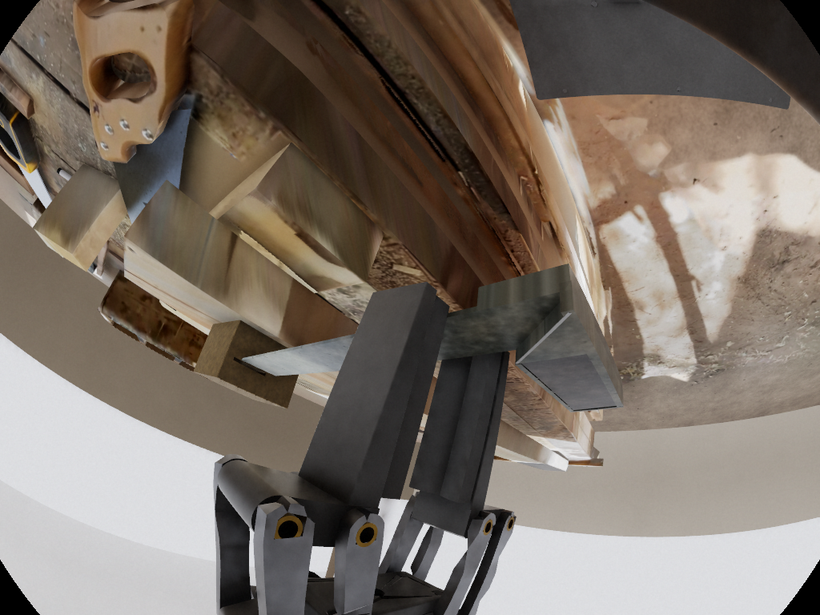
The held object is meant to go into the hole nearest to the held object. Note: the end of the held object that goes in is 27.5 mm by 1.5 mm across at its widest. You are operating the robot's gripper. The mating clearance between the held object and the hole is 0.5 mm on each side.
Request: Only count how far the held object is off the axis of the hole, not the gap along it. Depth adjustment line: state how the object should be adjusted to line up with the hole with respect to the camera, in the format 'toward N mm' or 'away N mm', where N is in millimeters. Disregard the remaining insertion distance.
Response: toward 1.7 mm
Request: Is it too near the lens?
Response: No
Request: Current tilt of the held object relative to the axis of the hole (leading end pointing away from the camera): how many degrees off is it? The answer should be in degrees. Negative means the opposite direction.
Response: 6
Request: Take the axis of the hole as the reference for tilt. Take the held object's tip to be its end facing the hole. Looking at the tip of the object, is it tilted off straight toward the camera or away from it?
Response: Away
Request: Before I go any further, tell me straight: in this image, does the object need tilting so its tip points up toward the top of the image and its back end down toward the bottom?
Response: Yes
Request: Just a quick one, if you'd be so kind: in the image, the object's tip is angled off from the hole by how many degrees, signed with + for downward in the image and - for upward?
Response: +5°
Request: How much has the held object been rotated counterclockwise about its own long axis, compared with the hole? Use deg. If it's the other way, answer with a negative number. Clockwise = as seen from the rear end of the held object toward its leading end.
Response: 0
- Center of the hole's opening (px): (250, 366)
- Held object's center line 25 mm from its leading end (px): (274, 365)
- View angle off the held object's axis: 23°
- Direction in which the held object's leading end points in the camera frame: [-0.75, 0.20, 0.64]
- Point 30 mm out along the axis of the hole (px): (270, 369)
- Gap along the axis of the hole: 10.8 mm
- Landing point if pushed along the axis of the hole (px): (252, 366)
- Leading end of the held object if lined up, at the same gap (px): (256, 367)
